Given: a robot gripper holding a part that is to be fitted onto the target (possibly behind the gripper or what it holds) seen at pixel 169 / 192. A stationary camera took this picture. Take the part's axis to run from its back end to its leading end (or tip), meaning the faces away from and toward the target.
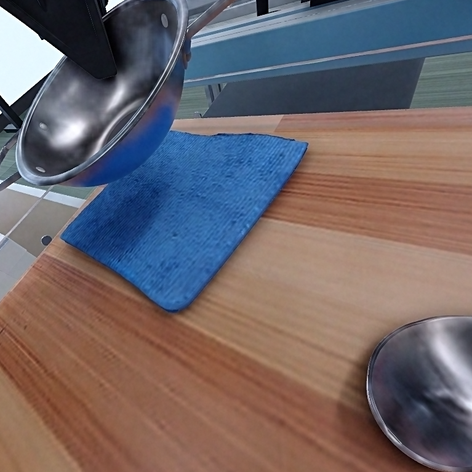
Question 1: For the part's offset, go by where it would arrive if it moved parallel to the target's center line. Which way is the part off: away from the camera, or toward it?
away

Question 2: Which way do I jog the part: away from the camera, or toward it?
toward

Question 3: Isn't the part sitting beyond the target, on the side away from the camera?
Yes

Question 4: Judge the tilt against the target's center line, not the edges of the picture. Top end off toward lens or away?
toward

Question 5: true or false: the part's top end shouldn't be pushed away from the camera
false

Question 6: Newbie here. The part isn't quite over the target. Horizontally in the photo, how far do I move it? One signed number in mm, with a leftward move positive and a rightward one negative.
-5.0 mm

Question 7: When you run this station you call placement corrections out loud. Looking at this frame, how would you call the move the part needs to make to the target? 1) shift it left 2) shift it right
2

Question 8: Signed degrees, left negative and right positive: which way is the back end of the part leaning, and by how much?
-12°

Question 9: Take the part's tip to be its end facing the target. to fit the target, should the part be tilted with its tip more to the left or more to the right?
left
